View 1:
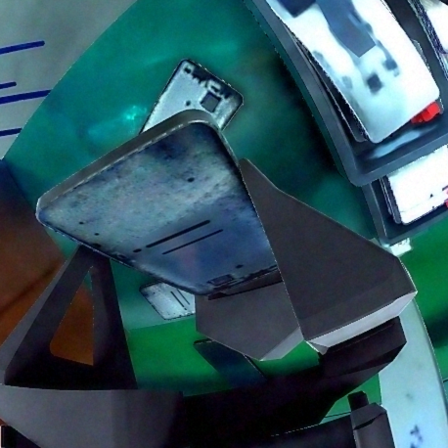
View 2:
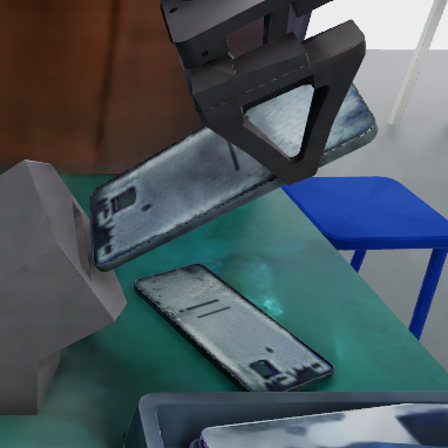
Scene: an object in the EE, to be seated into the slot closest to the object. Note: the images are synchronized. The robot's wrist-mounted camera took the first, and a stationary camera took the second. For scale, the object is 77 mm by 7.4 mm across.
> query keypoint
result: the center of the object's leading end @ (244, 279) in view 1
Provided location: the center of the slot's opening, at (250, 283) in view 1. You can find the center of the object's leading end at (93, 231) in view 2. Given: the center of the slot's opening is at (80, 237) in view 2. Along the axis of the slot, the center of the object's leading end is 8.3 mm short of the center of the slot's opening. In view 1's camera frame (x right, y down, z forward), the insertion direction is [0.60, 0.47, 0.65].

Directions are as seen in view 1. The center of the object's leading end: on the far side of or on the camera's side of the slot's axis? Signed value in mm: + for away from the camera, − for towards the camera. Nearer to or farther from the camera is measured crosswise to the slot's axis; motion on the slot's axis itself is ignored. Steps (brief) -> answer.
View 1: leading end at (244, 279), slot at (250, 283)
View 2: leading end at (93, 231), slot at (80, 237)
Let g be the gap along the axis, d the offset away from view 1's camera, and s the offset downward in view 1
s ≈ -0.7 mm
In view 1 it looks 6.0 mm out along the axis: 0.46 g + 0.89 d = 6.0
In view 2 it looks 8.6 mm out along the axis: 0.98 g + 0.2 d + 0.04 s = 8.6
Solving: g = 8.3 mm, d = 2.4 mm
So: +2.4
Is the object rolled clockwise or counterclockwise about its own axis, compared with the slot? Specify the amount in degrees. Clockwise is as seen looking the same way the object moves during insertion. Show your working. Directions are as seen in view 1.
Across its leading end, its midline runs from (204, 292) to (285, 263)
Matched to the slot, that would run from (204, 287) to (286, 268)
So it's rolled about 8° counterclockwise
So: Counterclockwise, 8°
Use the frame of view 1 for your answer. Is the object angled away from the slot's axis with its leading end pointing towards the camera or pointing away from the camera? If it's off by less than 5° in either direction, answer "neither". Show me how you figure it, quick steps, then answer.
Leading end at (244, 279)
50 mm back along its center line: (222, 262)
If it were straight, that would be at (211, 261)
The difference has a component of 9.8 px towards the camera
At about 1.26 px/mm, that's 9.8 / 1.26 = 7.8 mm
Its rear end leans asin(7.8 / 50) = 9° that way, so its leading end points away from the camera
So: Away
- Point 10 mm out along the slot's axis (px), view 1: (245, 280)
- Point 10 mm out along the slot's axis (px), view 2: (94, 229)
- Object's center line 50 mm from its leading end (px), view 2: (162, 194)
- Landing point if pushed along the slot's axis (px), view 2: (82, 238)
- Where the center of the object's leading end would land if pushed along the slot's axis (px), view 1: (248, 281)
